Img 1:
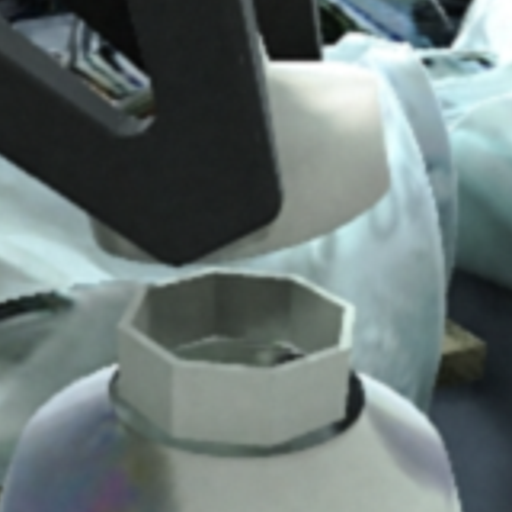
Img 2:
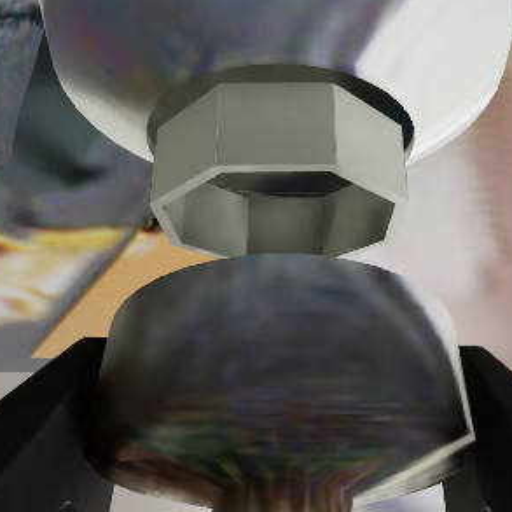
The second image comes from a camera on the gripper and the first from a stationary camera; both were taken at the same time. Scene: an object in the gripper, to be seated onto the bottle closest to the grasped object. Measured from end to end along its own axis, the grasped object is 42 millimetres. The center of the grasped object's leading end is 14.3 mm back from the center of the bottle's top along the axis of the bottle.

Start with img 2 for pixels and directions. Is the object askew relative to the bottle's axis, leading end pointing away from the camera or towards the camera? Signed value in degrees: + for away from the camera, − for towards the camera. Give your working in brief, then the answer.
If it were straight, the object would be seen about 77° from end-on
It's seen about 64° from end-on
Its back end leans 77 - 64 = 13° towards the camera, so its leading end points away from the camera
So: 13
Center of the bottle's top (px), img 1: x=240, y=315
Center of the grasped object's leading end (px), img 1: x=243, y=208
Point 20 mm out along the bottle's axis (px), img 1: x=243, y=164
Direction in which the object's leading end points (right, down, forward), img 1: [0.16, 0.85, 0.50]
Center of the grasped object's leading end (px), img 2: x=284, y=342
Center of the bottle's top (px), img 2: x=280, y=225
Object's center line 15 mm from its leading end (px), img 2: x=282, y=489
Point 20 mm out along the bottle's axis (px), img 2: x=278, y=396
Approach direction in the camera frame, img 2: [-0.01, -0.89, 0.45]
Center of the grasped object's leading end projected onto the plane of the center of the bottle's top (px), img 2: x=285, y=225
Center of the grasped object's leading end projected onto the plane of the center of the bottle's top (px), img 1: x=241, y=313
